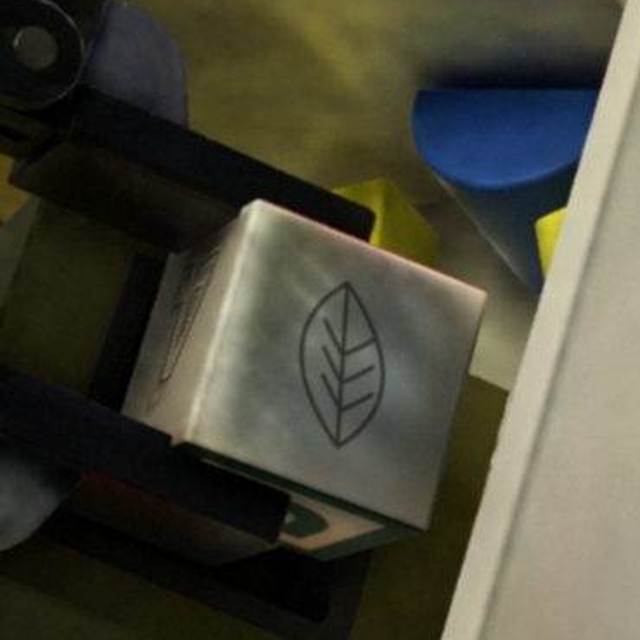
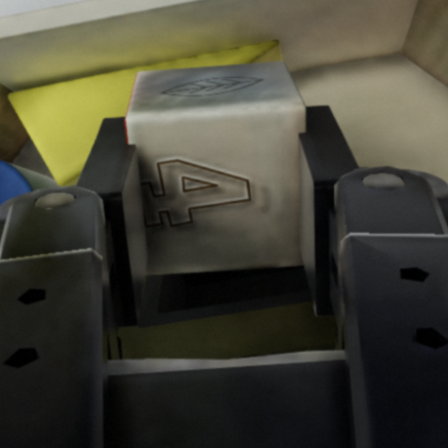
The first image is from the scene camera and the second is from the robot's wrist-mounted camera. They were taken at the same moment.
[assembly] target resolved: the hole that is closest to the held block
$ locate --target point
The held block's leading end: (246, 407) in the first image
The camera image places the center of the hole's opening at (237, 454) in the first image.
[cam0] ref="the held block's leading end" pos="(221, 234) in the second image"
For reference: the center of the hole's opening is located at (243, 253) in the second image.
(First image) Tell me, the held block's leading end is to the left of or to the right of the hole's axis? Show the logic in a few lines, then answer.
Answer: Leading end at (246, 407), hole at (237, 454)
Gap along the axis ≈ 6.6 mm
Pushed straight in, it lands at (225, 424)
Its miss has a component of 14.1 px left
Scale that way ≈ 7.78 px/mm
Offset = 14.1 / 7.78 = 1.8 mm
Answer: left
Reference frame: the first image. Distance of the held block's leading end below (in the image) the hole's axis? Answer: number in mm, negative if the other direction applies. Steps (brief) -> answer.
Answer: Leading end at (246, 407), hole at (237, 454)
Gap along the axis ≈ 6.6 mm
Pushed straight in, it lands at (225, 424)
Its miss has a component of 28.1 px toward the top of the picture
Scale that way ≈ 7.8 px/mm
Offset = 28.1 / 7.8 = 3.6 mm
Answer: -3.6
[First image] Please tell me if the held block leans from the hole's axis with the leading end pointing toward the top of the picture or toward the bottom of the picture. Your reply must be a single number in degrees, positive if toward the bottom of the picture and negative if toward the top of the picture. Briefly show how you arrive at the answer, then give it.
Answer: Leading end at (246, 407)
20 mm back along its center line: (312, 379)
If it were straight, that would be at (315, 353)
The difference has a component of 25.4 px toward the bottom of the picture
At about 8.2 px/mm, that's 25.4 / 8.2 = 3.1 mm
Its back end leans asin(3.1 / 20) = 9° that way, so its leading end points toward the top of the picture
Answer: -9
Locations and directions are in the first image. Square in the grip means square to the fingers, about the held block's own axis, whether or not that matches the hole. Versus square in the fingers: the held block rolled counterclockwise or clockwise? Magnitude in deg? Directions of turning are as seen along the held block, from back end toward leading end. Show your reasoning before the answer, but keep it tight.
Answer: Across its leading end, its midline runs from (213, 523) to (279, 294)
Square in the fingers, that would run from (210, 522) to (281, 295)
So it's rolled about 1° counterclockwise
Answer: counterclockwise, 1°
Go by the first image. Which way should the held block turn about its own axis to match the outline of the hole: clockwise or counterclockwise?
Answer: clockwise
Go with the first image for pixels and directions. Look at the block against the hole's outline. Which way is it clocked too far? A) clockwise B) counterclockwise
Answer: B
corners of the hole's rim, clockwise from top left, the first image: (152, 284), (389, 392), (323, 625), (74, 520)
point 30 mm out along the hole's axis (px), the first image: (341, 376)
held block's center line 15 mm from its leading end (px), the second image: (216, 162)
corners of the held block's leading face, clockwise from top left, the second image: (149, 207), (287, 197), (309, 267), (140, 278)
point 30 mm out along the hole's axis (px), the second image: (211, 114)
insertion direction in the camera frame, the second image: [0.22, 0.90, 0.38]
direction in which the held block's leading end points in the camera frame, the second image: [0.07, 0.93, 0.37]
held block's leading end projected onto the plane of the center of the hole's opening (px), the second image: (228, 263)
